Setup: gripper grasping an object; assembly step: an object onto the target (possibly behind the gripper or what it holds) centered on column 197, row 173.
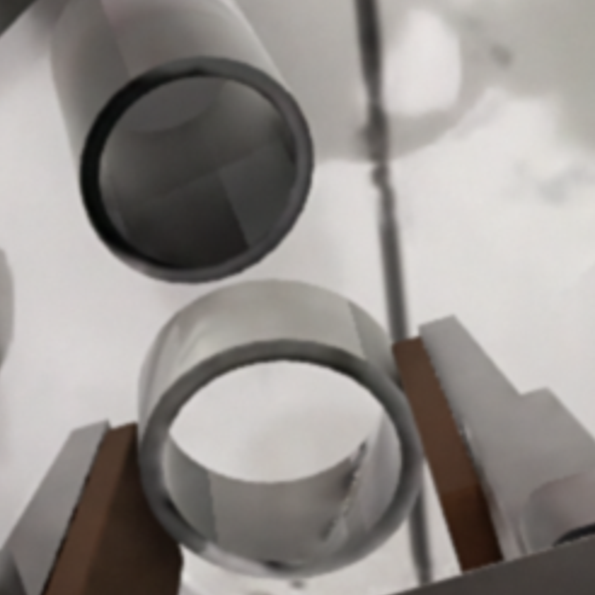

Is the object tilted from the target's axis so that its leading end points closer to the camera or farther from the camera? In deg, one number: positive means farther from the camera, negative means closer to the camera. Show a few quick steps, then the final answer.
If it were straight, the object would be seen about 30° from end-on
It's seen about 26° from end-on
Its tail end leans 30 - 26 = 4° closer to the camera, so its leading end points farther from the camera
Answer: +4
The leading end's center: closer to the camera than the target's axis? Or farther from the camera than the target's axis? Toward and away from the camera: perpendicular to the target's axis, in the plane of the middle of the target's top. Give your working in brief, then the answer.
Leading end at [271, 390], target at [197, 173]
Gap along the axis ≈ 16.5 mm
Pushed straight on, it lands at [250, 318]
Its miss has a component of 154.0 px farther from the camera
Scale that way ≈ 8.47 px/mm
Offset = 154.0 / 8.47 = 18.2 mm
Answer: farther
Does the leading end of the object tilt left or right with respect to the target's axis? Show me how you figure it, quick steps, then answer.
Leading end at [271, 390]
10 mm back along its center line: [278, 437]
If it were straight, that would be at [286, 441]
The difference has a component of 6.5 px left
At about 10.6 px/mm, that's 6.5 / 10.6 = 0.6 mm
Its tail end leans asin(0.6 / 10) = 3° that way, so its leading end points right
Answer: right
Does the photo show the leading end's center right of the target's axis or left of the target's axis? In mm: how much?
right, 1.1 mm
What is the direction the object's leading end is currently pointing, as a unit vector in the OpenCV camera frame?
[-0.05, -0.35, 0.94]
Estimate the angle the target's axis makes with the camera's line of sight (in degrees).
21°
